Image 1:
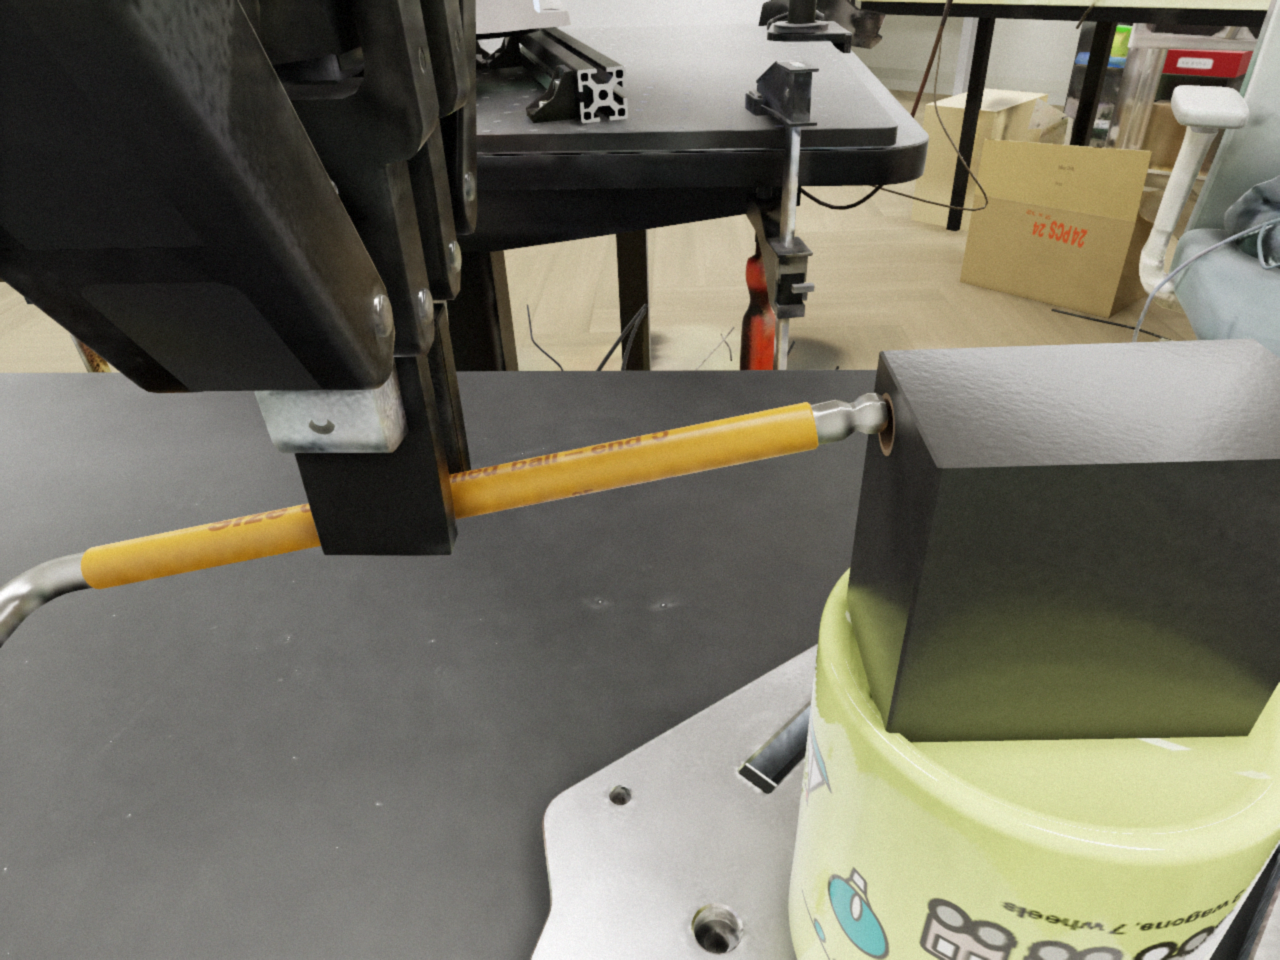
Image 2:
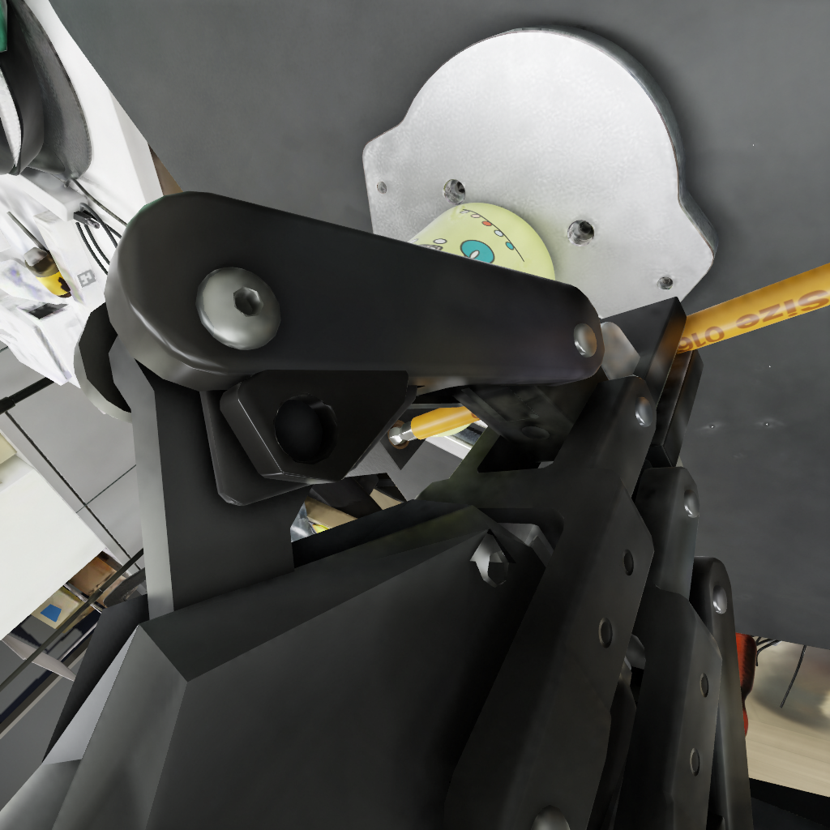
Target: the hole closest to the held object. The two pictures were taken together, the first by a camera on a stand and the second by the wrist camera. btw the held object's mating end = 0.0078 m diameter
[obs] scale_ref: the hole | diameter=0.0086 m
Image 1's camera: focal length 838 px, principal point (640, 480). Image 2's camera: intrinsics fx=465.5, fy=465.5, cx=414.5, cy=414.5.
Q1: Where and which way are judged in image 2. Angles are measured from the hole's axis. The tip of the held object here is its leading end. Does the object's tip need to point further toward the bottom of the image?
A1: No
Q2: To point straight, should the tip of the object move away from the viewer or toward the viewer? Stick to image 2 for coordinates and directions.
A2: away
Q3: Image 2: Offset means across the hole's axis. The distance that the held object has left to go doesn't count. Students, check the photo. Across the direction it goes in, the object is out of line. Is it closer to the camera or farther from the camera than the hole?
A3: Closer
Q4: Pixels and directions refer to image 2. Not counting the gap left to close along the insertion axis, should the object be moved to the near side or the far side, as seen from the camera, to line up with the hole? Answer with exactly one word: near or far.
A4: far
